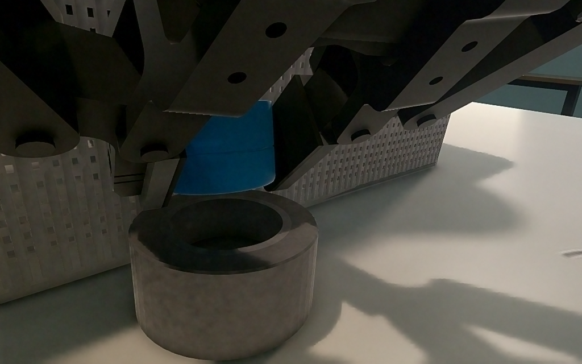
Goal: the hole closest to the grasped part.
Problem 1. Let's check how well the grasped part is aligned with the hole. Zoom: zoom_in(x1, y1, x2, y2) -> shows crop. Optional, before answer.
zoom_in(120, 120, 330, 330)
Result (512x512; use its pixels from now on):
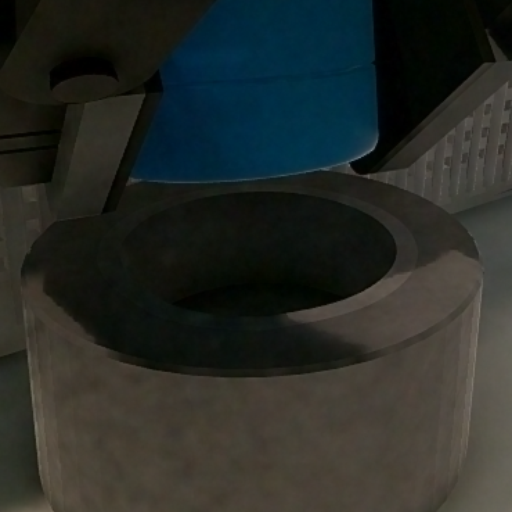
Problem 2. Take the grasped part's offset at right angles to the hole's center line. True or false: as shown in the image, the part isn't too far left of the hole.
False
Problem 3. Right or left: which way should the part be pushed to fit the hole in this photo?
It should be pushed to the right.
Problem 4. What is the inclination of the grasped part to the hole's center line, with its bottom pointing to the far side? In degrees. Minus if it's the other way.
-11
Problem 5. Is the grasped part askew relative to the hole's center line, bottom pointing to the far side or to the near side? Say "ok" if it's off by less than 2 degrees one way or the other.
near side
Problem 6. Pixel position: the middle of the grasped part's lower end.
[250, 158]
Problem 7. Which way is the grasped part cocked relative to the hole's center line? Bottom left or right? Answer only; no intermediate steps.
right
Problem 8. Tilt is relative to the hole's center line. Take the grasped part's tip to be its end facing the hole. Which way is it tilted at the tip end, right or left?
right
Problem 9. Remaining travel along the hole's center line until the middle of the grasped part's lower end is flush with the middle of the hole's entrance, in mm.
10 mm
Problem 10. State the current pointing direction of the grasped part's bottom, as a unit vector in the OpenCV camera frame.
[0.06, 0.98, 0.17]
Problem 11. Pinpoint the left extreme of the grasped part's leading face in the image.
[114, 171]
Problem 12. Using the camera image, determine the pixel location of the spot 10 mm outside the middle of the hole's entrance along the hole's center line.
[261, 171]
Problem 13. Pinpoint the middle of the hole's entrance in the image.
[261, 245]
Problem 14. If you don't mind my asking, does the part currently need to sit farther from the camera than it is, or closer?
closer
